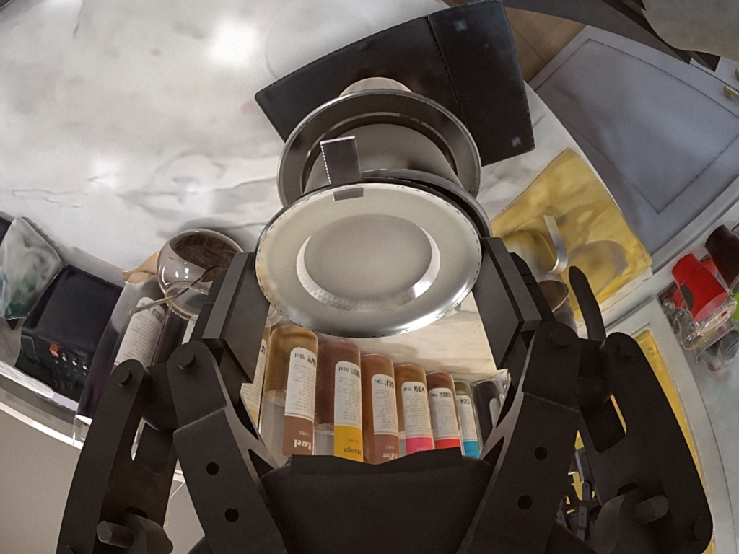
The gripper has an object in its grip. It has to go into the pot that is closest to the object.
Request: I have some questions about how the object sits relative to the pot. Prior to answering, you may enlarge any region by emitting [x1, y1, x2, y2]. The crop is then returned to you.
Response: [140, 0, 580, 440]
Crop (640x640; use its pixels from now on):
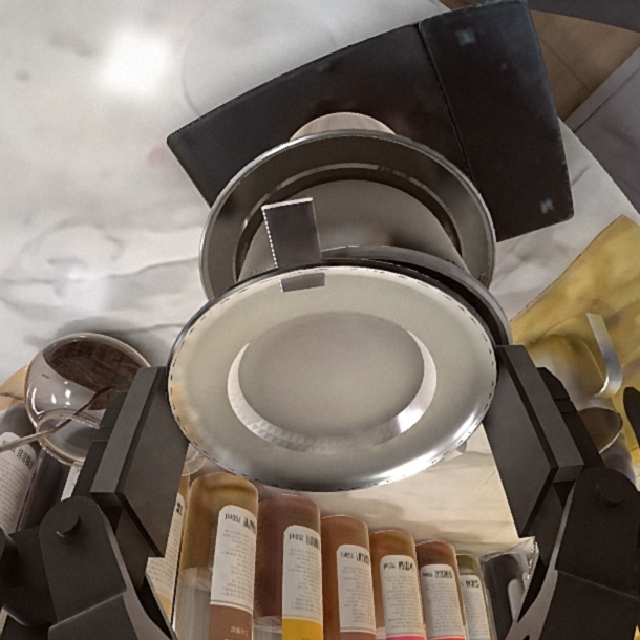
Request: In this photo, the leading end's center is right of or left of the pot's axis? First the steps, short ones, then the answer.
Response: Leading end at (331, 375), pot at (362, 387)
Gap along the axis ≈ 1.0 mm
Pushed straight in, it lands at (331, 371)
Its miss has a component of 30.0 px left
Scale that way ≈ 4.28 px/mm
Offset = 30.0 / 4.28 = 7.0 mm
=> Left
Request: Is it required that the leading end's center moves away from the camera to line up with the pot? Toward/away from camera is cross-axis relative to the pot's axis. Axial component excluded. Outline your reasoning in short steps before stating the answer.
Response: Leading end at (331, 375), pot at (362, 387)
Gap along the axis ≈ 1.0 mm
Pushed straight in, it lands at (331, 371)
Its miss has a component of 17.7 px toward the camera
Scale that way ≈ 2.97 px/mm
Offset = 17.7 / 2.97 = 6.0 mm
=> Yes
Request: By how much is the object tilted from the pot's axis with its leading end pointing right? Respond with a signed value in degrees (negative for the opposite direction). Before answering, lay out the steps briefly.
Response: Leading end at (331, 375)
10 mm back along its center line: (333, 408)
If it were straight, that would be at (332, 408)
The difference has a component of 0.3 px right
At about 4.68 px/mm, that's 0.3 / 4.68 = 0.1 mm
Its tail end leans asin(0.1 / 10) = 1° that way, so its leading end points left
=> -1
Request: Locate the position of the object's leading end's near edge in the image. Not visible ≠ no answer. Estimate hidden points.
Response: (322, 296)
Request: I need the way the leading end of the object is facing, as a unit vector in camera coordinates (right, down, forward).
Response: [-0.04, -0.76, 0.65]
